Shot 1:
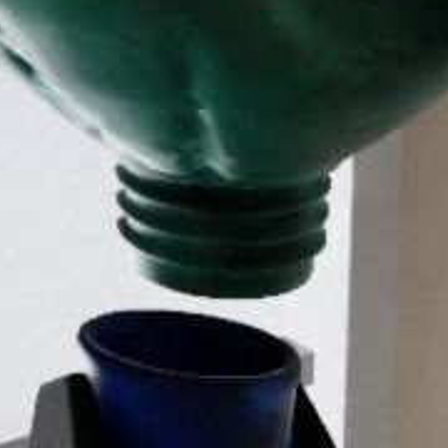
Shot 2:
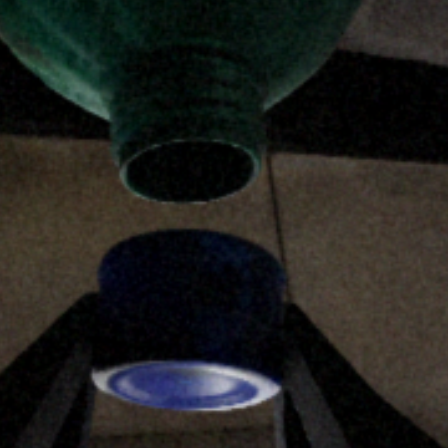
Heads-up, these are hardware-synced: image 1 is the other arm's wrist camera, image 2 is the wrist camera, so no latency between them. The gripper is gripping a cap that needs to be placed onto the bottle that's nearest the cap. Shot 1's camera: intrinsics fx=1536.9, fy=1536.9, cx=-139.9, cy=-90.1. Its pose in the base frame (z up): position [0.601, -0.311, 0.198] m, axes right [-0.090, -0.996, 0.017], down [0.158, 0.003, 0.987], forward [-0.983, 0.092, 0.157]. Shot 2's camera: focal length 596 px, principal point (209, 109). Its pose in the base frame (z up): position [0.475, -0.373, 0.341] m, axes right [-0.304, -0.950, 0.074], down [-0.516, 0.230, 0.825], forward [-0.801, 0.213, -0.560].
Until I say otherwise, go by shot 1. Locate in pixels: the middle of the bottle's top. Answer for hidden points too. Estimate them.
(219, 263)

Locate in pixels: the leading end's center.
(187, 342)

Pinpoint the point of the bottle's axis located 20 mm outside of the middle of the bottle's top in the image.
(216, 389)

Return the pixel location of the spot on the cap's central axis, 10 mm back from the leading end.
(183, 405)

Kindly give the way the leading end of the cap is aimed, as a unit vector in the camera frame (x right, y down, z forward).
[0.07, -1.00, -0.04]

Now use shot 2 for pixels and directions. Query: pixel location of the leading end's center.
(192, 272)

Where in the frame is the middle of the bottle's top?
(191, 174)

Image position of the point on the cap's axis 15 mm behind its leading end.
(188, 355)

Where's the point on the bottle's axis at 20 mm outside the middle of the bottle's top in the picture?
(197, 277)

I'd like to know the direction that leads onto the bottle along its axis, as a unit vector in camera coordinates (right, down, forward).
[-0.07, -0.83, 0.56]

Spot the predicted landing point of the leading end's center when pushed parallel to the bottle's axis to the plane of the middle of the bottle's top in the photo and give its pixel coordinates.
(187, 194)

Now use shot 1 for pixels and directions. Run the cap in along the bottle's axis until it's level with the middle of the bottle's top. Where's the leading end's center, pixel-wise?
(189, 243)

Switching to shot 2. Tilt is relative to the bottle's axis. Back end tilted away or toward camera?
toward

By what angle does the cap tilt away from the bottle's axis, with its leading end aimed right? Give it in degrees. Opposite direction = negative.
+6

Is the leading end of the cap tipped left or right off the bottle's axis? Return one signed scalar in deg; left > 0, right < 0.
-6

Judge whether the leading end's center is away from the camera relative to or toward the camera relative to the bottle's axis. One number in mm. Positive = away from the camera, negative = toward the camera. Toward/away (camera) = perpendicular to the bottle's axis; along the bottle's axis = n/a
+8.6

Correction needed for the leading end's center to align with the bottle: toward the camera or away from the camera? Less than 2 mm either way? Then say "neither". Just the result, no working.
toward
